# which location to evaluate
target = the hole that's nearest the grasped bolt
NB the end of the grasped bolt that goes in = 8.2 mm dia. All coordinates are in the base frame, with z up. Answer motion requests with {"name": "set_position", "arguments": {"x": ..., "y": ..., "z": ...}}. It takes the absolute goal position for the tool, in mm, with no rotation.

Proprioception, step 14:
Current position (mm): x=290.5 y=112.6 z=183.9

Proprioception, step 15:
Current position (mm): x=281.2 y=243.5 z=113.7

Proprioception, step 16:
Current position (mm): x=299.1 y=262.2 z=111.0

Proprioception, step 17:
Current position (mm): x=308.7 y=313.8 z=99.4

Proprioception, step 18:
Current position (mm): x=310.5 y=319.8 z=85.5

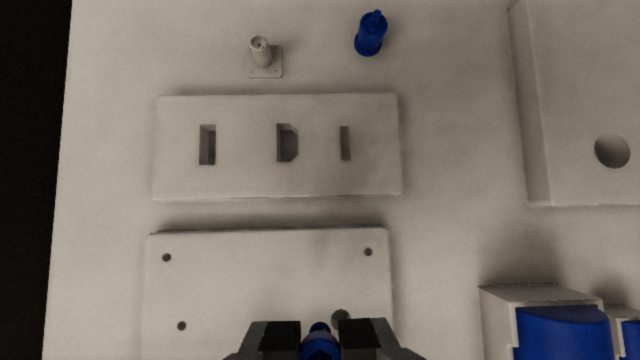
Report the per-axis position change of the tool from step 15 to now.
x=29.3 y=76.3 z=-28.2
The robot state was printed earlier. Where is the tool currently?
x=310.5 y=319.8 z=85.5
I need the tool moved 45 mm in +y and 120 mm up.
{"name": "set_position", "arguments": {"x": 310.5, "y": 364.8, "z": 205.5}}
